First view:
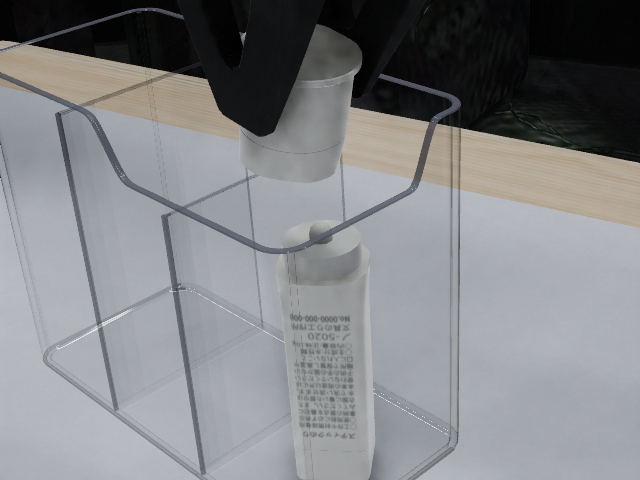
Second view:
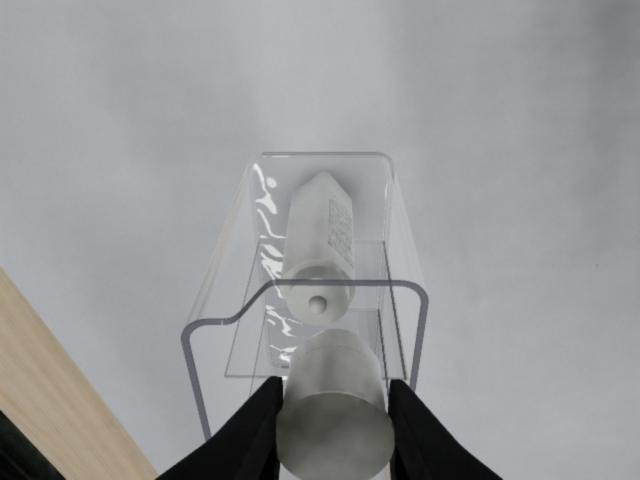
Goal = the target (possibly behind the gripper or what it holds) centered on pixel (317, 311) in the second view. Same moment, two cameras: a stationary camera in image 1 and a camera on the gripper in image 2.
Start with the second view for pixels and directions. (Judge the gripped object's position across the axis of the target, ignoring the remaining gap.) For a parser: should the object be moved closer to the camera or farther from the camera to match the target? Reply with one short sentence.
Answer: It should be moved closer to the camera.
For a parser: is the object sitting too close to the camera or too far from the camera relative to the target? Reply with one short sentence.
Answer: It is too far from the camera.
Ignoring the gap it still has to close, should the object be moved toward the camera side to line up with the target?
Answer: Yes
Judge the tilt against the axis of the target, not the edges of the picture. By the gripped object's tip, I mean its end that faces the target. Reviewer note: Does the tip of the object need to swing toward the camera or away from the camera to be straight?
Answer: The tip needs to swing 12° toward the camera.
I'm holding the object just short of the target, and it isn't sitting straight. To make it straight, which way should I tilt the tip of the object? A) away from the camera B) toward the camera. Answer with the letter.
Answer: B
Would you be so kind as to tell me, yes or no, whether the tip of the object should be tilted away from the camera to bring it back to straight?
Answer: No
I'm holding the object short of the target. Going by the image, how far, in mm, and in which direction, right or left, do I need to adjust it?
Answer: 5.4 mm, left
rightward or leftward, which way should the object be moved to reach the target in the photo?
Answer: leftward
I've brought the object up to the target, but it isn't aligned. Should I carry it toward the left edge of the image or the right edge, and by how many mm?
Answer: The left edge, 5.4 mm
